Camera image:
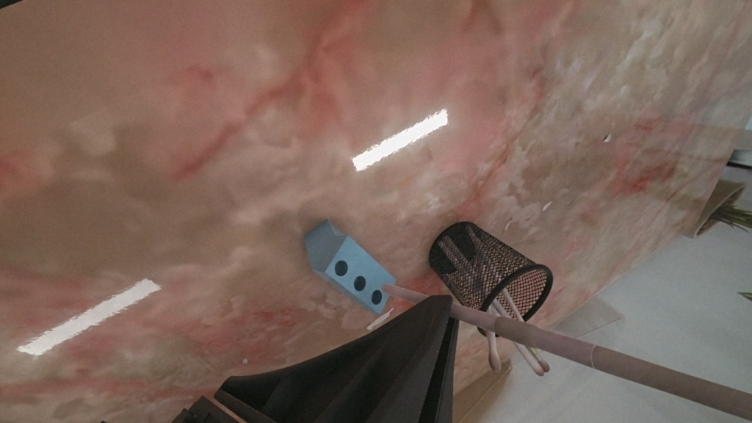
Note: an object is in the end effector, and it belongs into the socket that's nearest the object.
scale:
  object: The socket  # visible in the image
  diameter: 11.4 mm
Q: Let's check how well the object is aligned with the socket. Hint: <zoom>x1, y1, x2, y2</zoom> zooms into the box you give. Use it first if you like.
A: <zoom>320, 220, 420, 320</zoom>
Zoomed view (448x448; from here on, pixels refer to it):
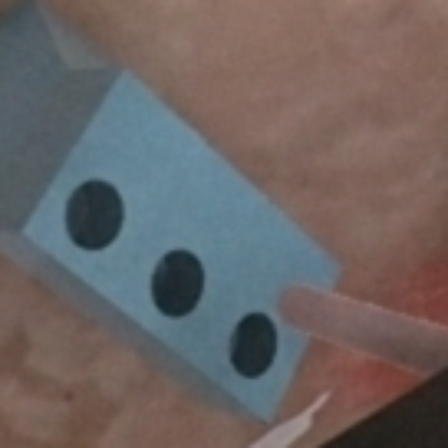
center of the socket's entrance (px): (178, 283)
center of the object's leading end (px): (285, 302)
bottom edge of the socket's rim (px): (171, 317)
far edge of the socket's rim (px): (204, 287)
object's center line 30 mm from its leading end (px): (428, 349)
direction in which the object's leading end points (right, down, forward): [-0.58, 0.05, 0.82]
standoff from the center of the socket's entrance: 31.7 mm
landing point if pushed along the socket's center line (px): (158, 279)
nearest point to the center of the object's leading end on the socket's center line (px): (306, 306)
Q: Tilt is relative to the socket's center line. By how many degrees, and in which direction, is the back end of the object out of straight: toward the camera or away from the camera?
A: 4°, toward the camera
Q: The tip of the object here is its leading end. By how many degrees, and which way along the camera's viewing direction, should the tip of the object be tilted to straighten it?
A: 4° toward the camera
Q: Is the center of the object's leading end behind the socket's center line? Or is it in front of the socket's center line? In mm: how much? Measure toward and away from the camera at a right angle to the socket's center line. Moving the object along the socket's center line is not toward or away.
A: in front, 4.4 mm
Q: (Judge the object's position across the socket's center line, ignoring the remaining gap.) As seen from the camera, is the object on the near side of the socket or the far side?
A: near
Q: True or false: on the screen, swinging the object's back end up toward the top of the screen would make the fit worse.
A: False
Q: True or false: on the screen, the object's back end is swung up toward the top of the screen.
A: False
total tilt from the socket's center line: 6°
